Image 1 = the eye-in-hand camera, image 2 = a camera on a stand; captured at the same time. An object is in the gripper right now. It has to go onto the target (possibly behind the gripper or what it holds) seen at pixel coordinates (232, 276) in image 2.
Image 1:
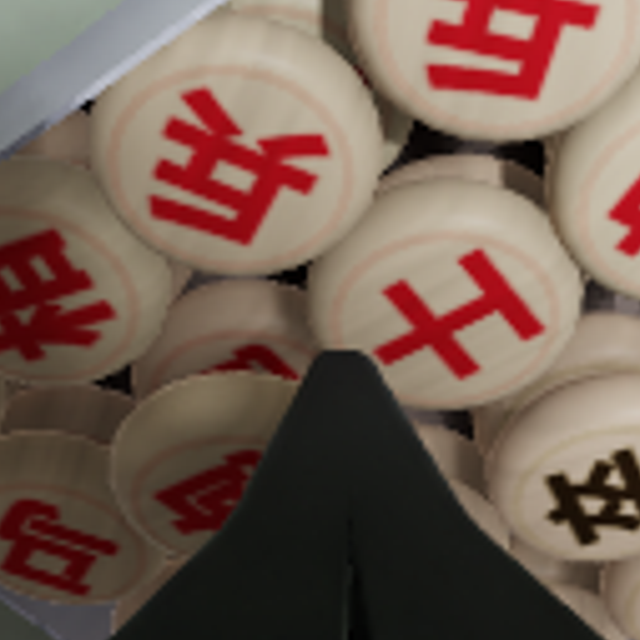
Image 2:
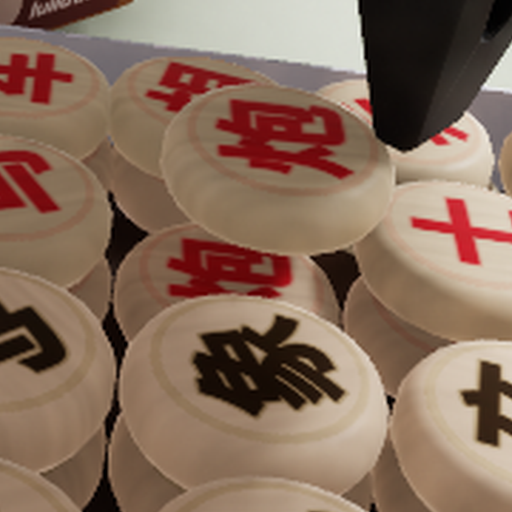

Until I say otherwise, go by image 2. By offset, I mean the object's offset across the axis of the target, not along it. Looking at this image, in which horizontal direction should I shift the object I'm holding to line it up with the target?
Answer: To the left.
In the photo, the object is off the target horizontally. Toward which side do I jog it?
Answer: The left side
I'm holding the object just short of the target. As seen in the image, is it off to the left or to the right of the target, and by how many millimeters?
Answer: To the right, 2.6 mm
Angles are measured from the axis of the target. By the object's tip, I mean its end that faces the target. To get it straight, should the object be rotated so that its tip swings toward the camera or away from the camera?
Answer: Toward the camera
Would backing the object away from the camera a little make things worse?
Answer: Yes
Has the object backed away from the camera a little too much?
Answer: Yes
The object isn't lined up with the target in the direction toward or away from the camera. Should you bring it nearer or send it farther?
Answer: Nearer
